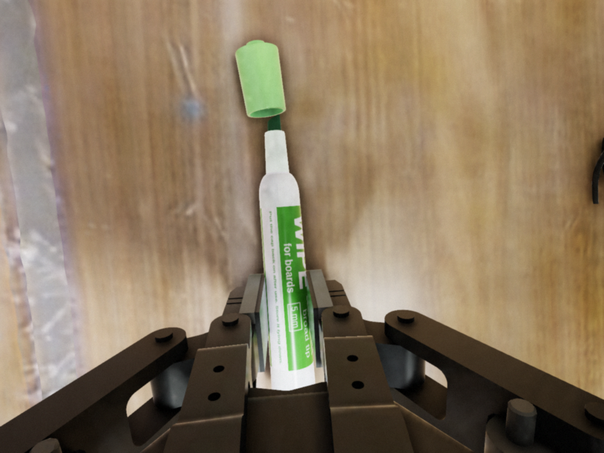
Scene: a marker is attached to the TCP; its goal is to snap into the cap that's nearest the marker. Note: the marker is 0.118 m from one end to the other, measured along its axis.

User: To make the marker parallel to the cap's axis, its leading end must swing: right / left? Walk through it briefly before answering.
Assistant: Leading end at (275, 114)
50 mm back along its center line: (284, 240)
If it were straight, that would be at (295, 239)
The difference has a component of 11.0 px left
At about 2.48 px/mm, that's 11.0 / 2.48 = 4.4 mm
Its tail end leans asin(4.4 / 50) = 5° that way, so its leading end points right
Answer: left
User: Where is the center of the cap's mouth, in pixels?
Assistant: (266, 112)
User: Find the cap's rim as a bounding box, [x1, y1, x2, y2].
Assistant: [249, 108, 283, 117]
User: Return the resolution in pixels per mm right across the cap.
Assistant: 2.5
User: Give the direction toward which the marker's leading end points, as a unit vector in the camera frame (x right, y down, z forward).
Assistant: [-0.07, -1.00, -0.06]
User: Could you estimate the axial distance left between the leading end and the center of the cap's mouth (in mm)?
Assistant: 1.7 mm
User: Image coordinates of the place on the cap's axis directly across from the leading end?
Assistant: (267, 117)
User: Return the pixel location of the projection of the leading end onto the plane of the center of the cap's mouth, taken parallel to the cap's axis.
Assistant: (274, 110)
